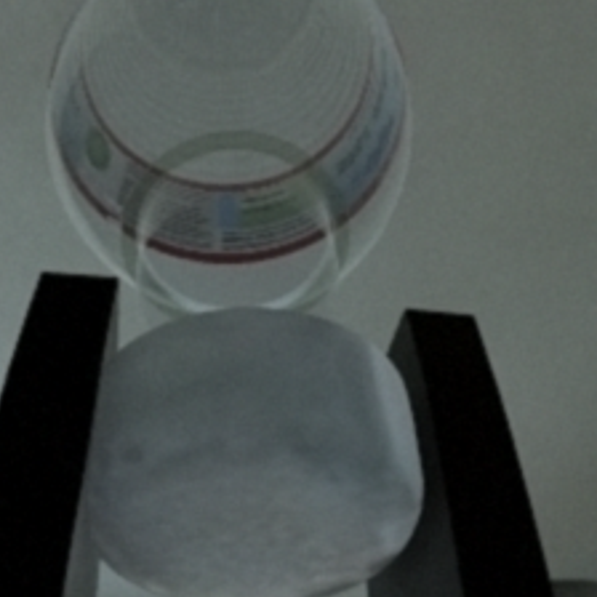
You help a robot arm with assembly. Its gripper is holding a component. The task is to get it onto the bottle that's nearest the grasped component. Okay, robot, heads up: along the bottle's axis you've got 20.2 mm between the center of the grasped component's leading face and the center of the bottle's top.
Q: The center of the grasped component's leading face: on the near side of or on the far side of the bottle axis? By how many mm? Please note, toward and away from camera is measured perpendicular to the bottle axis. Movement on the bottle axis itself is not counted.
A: far side, 1.6 mm
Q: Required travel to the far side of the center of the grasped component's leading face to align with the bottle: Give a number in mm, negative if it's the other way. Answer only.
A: -1.6
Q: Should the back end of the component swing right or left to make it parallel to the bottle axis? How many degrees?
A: right, 1 deg
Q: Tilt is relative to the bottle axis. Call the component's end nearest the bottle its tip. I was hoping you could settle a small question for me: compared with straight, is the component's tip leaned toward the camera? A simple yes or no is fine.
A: Yes
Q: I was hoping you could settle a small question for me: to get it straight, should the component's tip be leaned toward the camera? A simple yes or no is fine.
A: No
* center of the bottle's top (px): (237, 286)
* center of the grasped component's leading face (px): (247, 426)
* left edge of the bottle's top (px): (134, 292)
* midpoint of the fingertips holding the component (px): (246, 360)
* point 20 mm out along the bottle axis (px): (243, 411)
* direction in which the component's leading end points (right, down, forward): [0.00, -0.67, 0.74]
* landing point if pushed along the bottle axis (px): (241, 298)
